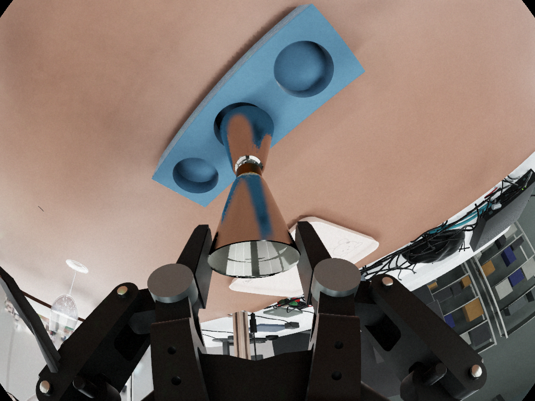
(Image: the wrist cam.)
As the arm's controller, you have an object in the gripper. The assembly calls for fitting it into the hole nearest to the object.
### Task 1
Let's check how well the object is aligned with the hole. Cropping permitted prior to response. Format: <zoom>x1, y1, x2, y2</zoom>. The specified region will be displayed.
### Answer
<zoom>140, 0, 430, 290</zoom>
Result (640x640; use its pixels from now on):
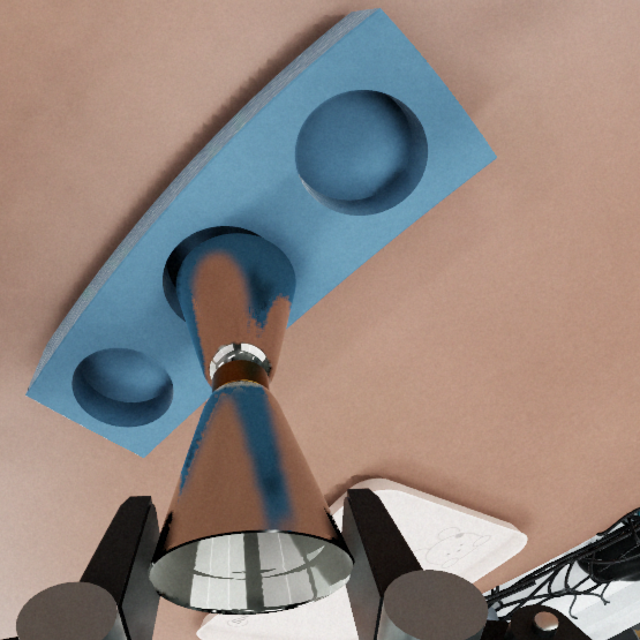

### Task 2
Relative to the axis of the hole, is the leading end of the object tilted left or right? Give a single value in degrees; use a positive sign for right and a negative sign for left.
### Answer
0

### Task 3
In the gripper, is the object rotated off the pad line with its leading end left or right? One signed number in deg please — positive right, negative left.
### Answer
-2

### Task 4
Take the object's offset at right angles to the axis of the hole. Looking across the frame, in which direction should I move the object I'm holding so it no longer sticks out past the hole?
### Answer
To the left.

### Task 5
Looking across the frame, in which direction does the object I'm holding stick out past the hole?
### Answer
To the right.

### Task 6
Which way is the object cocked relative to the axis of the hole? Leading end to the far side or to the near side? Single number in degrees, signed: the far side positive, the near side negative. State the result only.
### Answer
-4

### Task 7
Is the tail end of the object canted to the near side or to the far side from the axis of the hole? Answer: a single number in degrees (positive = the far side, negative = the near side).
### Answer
4
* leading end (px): (236, 286)
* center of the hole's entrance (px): (224, 282)
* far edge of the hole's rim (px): (225, 333)
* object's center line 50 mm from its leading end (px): (239, 374)
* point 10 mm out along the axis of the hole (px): (224, 295)
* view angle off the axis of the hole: 28 degrees
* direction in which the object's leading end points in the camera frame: [-0.09, -0.77, 0.63]
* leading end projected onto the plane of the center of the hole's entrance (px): (235, 281)
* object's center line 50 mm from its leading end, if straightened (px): (240, 365)
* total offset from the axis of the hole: 5 mm
